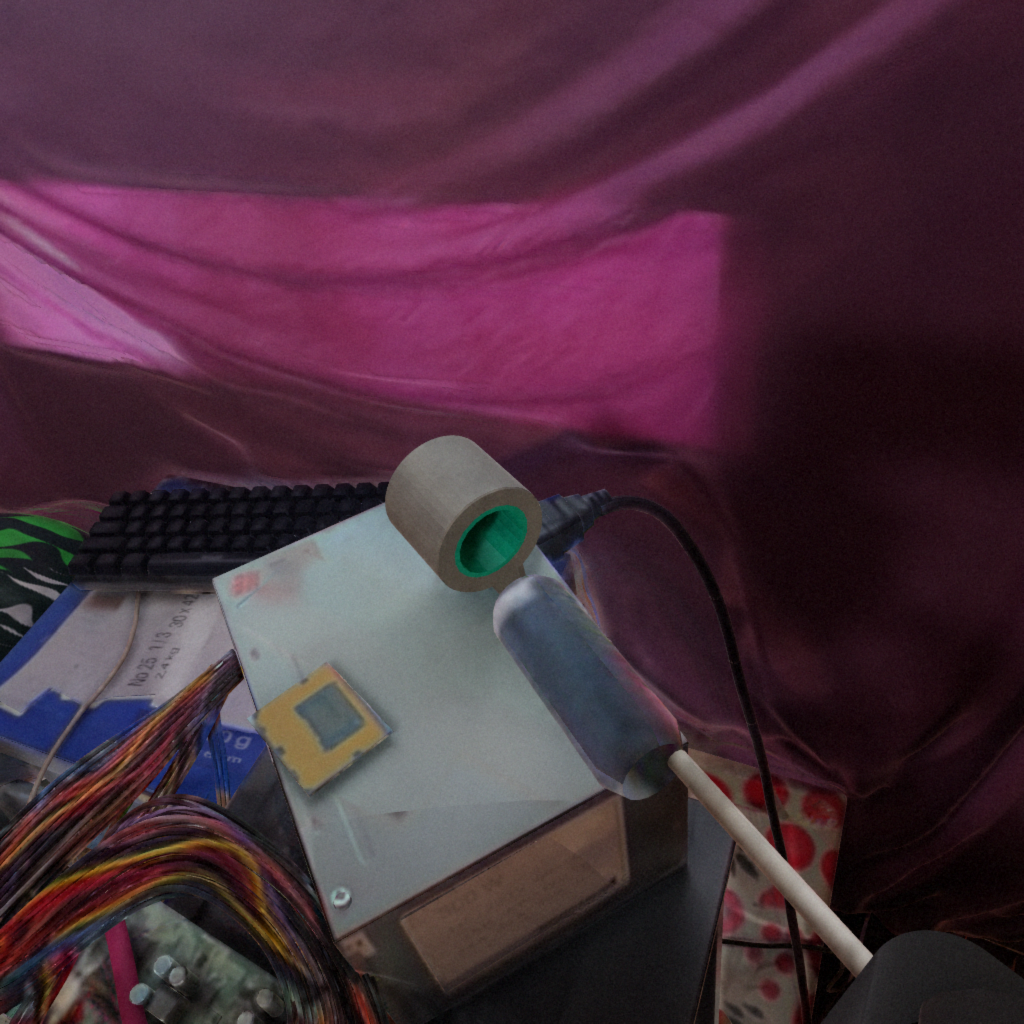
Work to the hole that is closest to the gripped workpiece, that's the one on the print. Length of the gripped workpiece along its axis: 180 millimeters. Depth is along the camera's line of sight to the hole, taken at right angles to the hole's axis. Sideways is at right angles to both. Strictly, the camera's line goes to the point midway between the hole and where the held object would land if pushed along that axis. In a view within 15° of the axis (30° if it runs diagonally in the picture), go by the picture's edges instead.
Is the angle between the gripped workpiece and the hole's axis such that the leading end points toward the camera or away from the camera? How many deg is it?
away, 7.1°

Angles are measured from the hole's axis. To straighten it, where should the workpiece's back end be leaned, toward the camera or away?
It should be leaned away from the camera.

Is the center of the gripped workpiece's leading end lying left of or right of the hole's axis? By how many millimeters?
left, 5.6 mm

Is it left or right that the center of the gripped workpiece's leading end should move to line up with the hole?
right

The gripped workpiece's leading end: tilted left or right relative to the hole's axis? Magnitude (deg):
right, 3.3°

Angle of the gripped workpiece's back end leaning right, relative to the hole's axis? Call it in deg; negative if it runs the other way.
-3.3

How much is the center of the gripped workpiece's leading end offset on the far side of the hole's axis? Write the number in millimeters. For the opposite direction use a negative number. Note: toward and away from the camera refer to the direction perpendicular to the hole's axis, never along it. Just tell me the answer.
-14.2

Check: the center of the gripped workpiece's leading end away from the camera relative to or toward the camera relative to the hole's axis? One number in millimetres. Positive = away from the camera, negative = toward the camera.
-14.2

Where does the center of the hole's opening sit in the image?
(491, 541)

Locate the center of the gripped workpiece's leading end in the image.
(521, 600)

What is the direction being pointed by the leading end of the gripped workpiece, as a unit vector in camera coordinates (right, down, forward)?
[-0.46, -0.50, 0.74]

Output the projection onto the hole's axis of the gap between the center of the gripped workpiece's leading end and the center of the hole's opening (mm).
34.0 mm

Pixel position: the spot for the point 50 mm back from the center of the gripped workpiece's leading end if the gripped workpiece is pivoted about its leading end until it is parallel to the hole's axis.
(642, 726)

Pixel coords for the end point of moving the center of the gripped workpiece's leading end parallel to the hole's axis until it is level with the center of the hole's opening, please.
(456, 532)

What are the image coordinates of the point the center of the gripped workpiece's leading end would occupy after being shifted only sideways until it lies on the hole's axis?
(557, 607)

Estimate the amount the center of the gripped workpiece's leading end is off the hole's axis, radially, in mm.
15.3 mm
